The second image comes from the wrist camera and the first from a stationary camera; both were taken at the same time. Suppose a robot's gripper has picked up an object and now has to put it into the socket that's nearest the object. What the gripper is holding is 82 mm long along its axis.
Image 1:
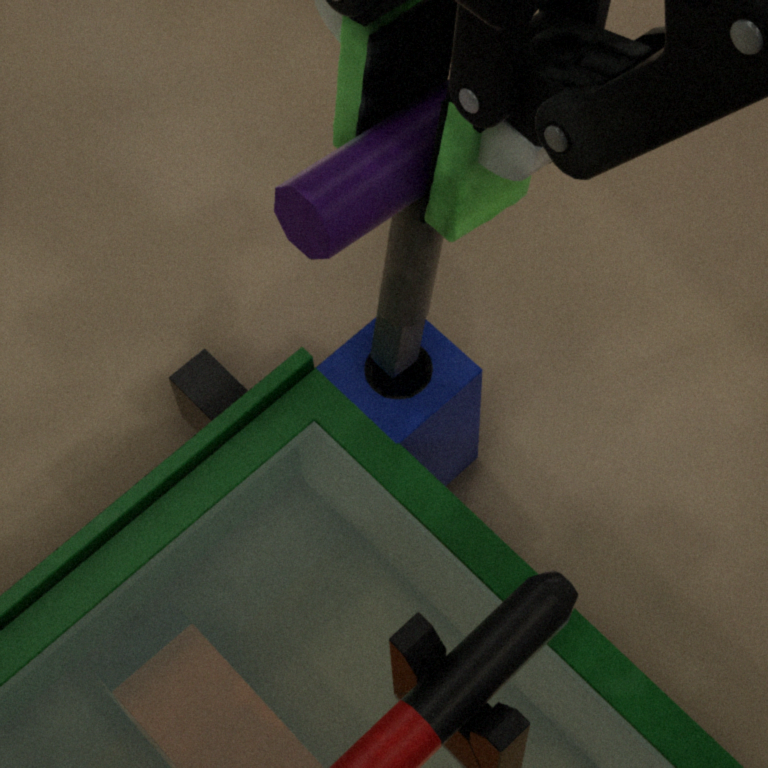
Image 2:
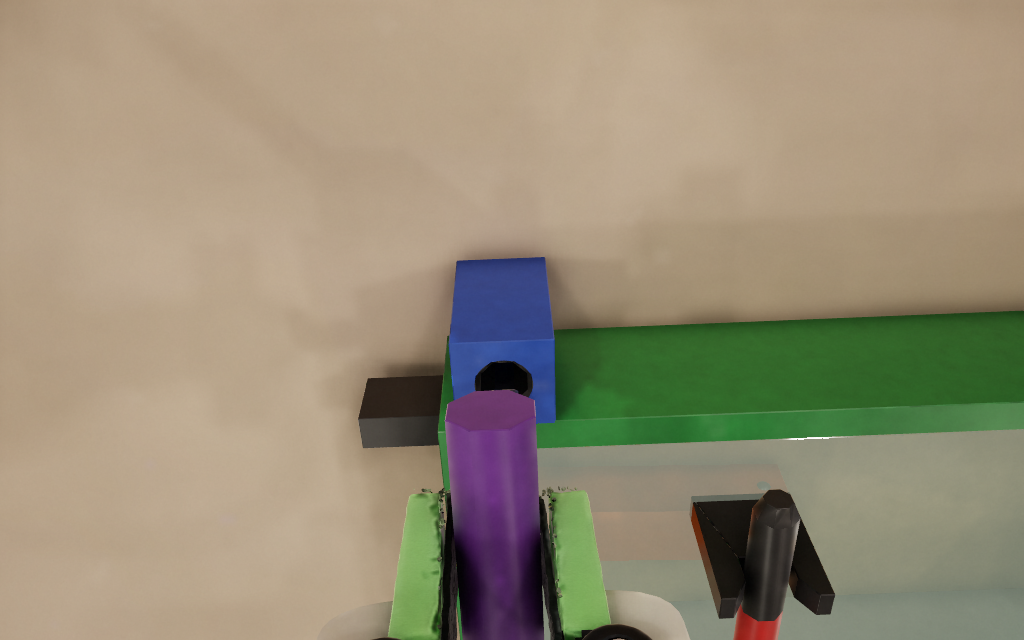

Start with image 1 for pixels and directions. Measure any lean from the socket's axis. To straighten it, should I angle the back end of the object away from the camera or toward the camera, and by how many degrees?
Toward the camera, 7 degrees
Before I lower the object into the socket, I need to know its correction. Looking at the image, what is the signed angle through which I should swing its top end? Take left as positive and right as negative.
8°
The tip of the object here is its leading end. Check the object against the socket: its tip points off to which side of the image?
Left
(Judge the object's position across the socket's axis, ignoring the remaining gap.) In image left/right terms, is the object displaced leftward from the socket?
Yes
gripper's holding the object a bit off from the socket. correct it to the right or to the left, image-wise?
to the right
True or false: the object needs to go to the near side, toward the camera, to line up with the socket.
False
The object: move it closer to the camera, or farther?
Farther
